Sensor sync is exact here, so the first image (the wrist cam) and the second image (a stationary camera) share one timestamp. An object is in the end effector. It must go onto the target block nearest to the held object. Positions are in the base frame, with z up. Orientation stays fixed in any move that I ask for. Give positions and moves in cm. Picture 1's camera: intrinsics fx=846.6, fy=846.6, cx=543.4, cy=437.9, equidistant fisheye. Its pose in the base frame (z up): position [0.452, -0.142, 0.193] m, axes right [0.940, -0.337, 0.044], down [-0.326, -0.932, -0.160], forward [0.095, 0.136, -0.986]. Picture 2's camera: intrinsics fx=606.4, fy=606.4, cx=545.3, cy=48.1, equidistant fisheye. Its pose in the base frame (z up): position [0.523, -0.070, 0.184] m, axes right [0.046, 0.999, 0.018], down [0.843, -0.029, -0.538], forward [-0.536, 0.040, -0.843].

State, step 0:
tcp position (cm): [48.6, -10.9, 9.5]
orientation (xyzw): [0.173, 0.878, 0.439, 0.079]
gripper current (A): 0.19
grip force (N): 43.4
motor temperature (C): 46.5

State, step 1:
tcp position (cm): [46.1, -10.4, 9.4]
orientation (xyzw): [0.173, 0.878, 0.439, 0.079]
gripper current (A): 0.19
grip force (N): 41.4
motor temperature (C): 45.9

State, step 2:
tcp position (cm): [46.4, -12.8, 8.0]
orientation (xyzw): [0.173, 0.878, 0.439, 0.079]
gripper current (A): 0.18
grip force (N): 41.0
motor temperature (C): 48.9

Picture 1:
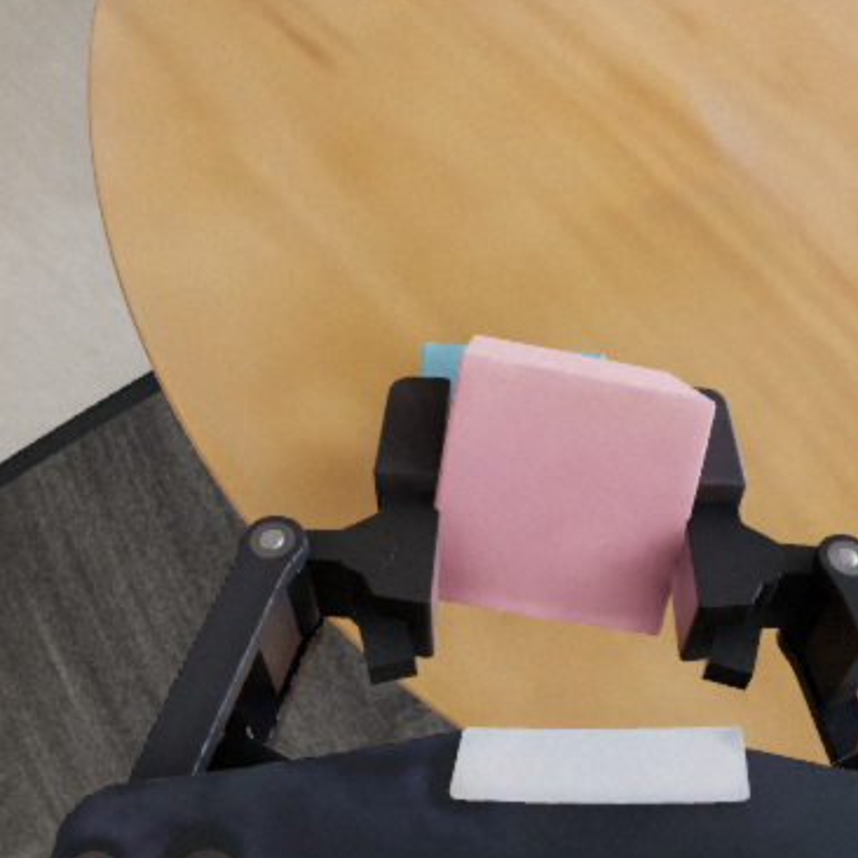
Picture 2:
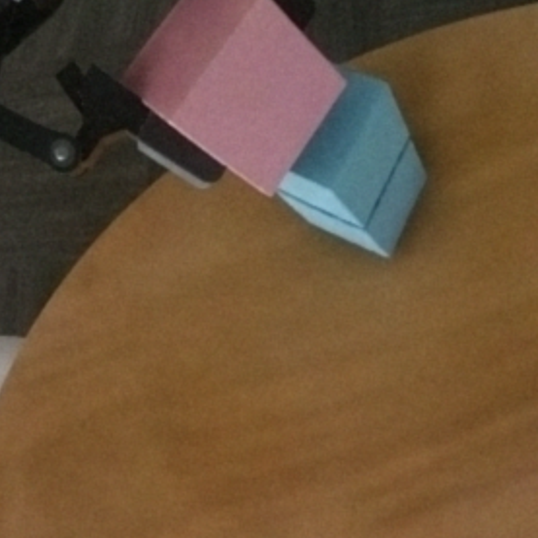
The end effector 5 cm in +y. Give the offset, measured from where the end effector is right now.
[0.0, 5.0, 0.0]

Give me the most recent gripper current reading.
0.18 A

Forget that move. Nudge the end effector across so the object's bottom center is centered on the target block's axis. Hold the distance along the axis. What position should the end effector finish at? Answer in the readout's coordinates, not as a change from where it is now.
[45.9, -12.3, 8.0]
